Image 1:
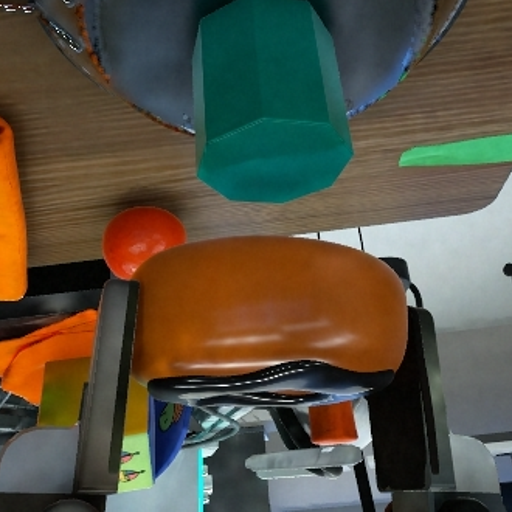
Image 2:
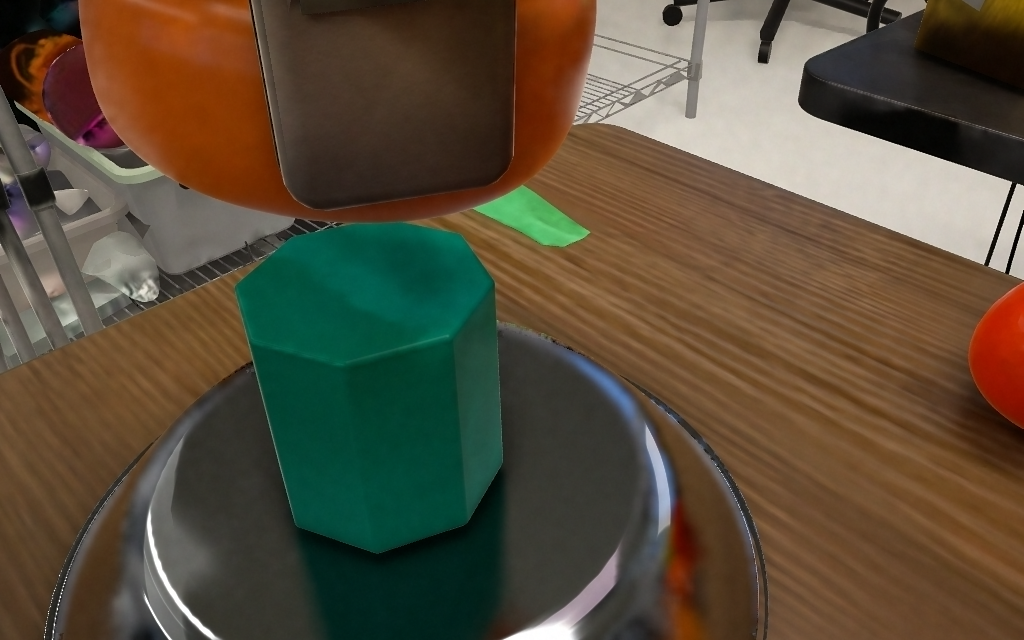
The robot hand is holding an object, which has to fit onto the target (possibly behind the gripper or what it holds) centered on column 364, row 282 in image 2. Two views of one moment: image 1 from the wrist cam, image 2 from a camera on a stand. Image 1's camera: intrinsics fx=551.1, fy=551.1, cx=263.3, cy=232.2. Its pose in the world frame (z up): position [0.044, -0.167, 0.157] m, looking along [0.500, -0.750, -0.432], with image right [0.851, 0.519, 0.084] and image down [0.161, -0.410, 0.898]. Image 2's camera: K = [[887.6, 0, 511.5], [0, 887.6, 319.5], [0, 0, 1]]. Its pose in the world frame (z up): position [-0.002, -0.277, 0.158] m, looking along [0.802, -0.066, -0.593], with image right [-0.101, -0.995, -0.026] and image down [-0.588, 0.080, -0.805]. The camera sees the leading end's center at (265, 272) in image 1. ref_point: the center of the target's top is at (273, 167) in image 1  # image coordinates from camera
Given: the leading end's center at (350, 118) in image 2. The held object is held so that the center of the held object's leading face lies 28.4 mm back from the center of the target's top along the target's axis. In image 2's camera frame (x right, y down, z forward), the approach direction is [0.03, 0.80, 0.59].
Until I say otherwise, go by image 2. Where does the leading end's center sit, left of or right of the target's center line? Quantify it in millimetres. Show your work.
Leading end at (350, 118), target at (364, 282)
Gap along the axis ≈ 28.4 mm
Pushed straight on, it lands at (375, 296)
Its miss has a component of 9.3 px right
Scale that way ≈ 6.67 px/mm
Offset = 9.3 / 6.67 = 1.4 mm
Final answer: right, 1.4 mm
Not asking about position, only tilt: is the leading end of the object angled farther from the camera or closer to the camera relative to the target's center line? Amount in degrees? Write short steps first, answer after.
Leading end at (350, 118)
10 mm back along its center line: (348, 43)
If it were straight, that would be at (339, 42)
The difference has a component of 1.8 px closer to the camera
At about 2.7 px/mm, that's 1.8 / 2.7 = 0.7 mm
Its tail end leans asin(0.7 / 10) = 4° that way, so its leading end points farther from the camera
Final answer: farther, 4 deg
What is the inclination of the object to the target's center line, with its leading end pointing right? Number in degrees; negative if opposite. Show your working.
Leading end at (350, 118)
10 mm back along its center line: (348, 43)
If it were straight, that would be at (339, 42)
The difference has a component of 8.9 px right
At about 8.15 px/mm, that's 8.9 / 8.15 = 1.1 mm
Its tail end leans asin(1.1 / 10) = 6° that way, so its leading end points left
Final answer: -6
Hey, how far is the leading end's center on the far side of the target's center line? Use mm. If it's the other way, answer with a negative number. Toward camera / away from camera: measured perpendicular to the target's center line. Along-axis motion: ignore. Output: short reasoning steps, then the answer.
Image 2: leading end at (350, 118), target at (364, 282)
Image 1: leading end at (265, 272), target at (273, 167)
Let g be the gap along the axis, d the offset away from image 2's camera, and s the offset to the right in image 2
s ≈ 1.4 mm
In image 2 it looks 21.5 mm out along the axis: 0.84 g + 0.55 d = 21.5
In image 1 it looks -4.4 mm across the axis (right is positive): 0.87 d - 0.49 s = -4.4
Solving: g = 28.4 mm, d = -4.3 mm
Final answer: -4.3
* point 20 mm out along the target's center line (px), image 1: (281, 238)
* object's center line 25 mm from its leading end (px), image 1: (263, 385)
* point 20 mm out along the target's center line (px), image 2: (346, 163)
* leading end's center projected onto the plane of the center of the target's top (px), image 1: (256, 167)
